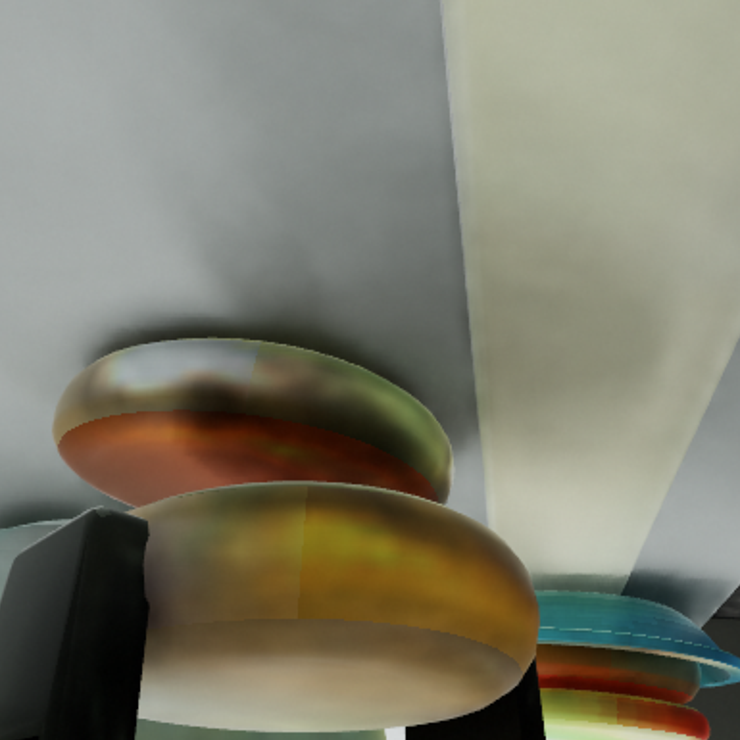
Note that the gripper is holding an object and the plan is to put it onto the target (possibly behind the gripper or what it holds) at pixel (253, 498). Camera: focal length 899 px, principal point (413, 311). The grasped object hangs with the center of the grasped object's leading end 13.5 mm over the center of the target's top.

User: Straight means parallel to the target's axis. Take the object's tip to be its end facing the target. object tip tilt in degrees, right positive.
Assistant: -5.0
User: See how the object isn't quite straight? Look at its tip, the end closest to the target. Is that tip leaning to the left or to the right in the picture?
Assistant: Left
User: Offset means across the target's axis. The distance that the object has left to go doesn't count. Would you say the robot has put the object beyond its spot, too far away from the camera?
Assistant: No
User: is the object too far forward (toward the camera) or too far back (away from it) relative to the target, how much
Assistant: too far forward, 24.2 mm
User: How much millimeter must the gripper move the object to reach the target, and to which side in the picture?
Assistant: 9.6 mm to the left
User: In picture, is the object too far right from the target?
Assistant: Yes
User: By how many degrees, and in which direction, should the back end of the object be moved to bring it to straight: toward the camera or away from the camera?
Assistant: 5.6°, away from the camera
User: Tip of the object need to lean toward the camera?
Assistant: Yes
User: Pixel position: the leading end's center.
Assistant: (309, 551)
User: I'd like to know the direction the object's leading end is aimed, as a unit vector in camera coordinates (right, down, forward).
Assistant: [-0.02, -0.83, 0.56]
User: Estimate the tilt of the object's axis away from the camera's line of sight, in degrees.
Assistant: 71.2
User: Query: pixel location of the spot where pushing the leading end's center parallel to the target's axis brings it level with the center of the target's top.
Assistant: (322, 459)
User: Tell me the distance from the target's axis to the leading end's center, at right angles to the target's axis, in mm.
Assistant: 26.0
